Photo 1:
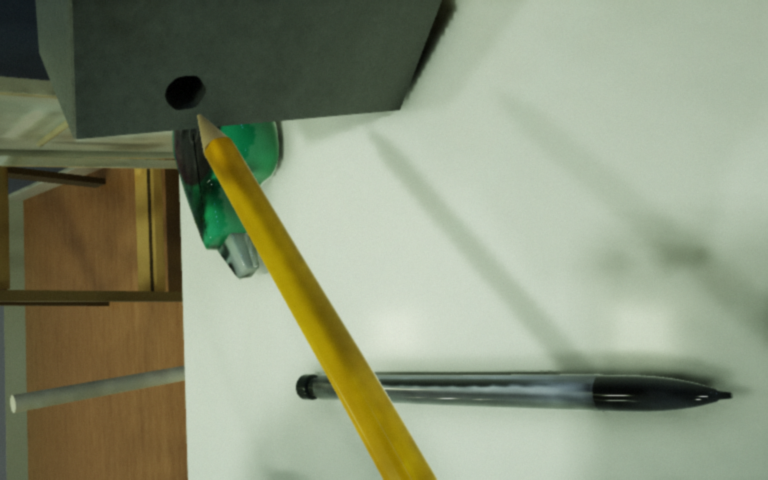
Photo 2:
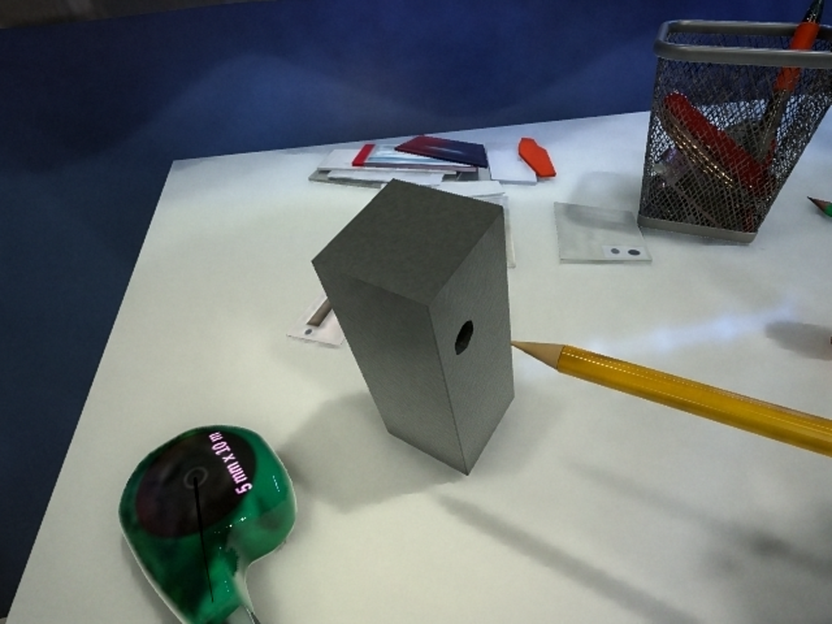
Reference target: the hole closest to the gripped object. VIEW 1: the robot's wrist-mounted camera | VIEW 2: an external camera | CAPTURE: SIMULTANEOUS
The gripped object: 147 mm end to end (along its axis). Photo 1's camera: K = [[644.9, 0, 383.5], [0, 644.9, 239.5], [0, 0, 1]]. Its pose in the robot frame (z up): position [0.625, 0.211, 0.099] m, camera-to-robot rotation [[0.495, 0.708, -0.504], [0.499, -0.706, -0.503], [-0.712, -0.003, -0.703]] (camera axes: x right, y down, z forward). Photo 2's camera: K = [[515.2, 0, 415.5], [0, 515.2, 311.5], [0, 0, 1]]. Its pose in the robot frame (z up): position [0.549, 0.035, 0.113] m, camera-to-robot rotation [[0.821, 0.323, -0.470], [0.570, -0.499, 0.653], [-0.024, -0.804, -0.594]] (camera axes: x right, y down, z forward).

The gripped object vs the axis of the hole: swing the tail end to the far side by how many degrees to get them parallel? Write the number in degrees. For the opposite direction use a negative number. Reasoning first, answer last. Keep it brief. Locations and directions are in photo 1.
If it were straight, the gripped object would be seen about 42° from end-on
It's seen about 38° from end-on
Its tail end leans 42 - 38 = 4° to the near side, so its leading end points to the far side
Answer: 4
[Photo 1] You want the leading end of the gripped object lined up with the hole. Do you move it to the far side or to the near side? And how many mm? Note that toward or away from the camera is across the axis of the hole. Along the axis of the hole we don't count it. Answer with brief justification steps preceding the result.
Photo 1: leading end at [199, 115], hole at [185, 93]
Photo 2: leading end at [510, 342], hole at [464, 337]
Let g be the gap along the axis, d the offset away from photo 1's camera, and s the offset to the right in photo 1
s ≈ 0.1 mm
In photo 1 it looks 5.6 mm out along the axis: 0.65 g + 0.76 d = 5.6
In photo 2 it looks 11.8 mm out along the axis: 0.93 g - 0.02 d + 0.37 s = 11.8
Solving: g = 12.6 mm, d = -3.4 mm
Answer: far side, 3.4 mm
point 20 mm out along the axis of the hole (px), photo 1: [215, 144]
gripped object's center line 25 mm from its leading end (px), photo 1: [237, 181]
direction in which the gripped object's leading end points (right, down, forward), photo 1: [-0.49, -0.67, 0.57]
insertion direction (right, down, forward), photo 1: [-0.49, -0.71, 0.50]
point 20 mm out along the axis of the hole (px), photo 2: [531, 364]
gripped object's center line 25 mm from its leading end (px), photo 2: [606, 371]
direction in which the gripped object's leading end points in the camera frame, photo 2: [-0.85, -0.25, 0.46]
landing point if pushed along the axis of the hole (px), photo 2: [469, 326]
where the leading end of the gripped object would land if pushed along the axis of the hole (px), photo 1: [180, 83]
